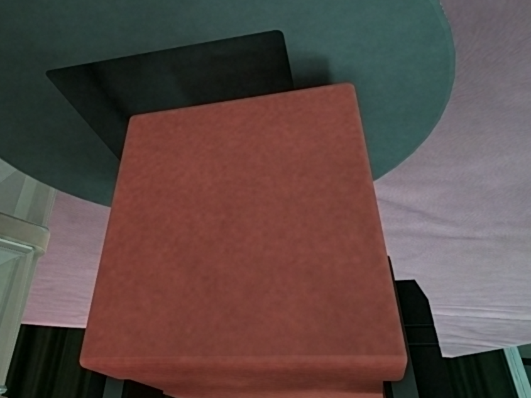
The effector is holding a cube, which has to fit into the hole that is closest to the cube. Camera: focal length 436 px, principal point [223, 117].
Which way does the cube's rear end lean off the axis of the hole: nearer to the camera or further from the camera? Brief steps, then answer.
If it were straight, the cube would be seen about 59° from end-on
It's seen about 58° from end-on
Its rear end leans 59 - 58 = 1° nearer to the camera, so its leading end points further from the camera
Answer: nearer
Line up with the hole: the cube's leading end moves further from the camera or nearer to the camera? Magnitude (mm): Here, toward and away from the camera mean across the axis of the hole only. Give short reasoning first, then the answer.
Leading end at [258, 159], hole at [194, 125]
Gap along the axis ≈ 9.7 mm
Pushed straight in, it lands at [257, 136]
Its miss has a component of 10.6 px further from the camera
Scale that way ≈ 1.55 px/mm
Offset = 10.6 / 1.55 = 6.8 mm
Answer: 6.8 mm nearer
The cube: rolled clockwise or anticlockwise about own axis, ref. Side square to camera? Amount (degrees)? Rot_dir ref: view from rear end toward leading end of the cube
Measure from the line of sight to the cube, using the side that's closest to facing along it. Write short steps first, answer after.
Across its leading end, its midline runs from [168, 170] to [358, 147]
Square to the camera, that would run from [163, 160] to [357, 158]
So it's rolled about 12° anticlockwise
Answer: 12 degrees anticlockwise
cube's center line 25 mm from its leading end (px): [259, 225]
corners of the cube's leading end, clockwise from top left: [127, 113], [353, 78], [362, 195], [198, 211]
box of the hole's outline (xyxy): [41, 28, 309, 184]
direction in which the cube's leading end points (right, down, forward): [0.04, -0.79, 0.61]
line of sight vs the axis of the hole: 55 degrees
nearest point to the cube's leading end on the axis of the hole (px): [192, 147]
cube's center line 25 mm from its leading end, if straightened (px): [260, 226]
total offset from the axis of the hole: 24.3 mm
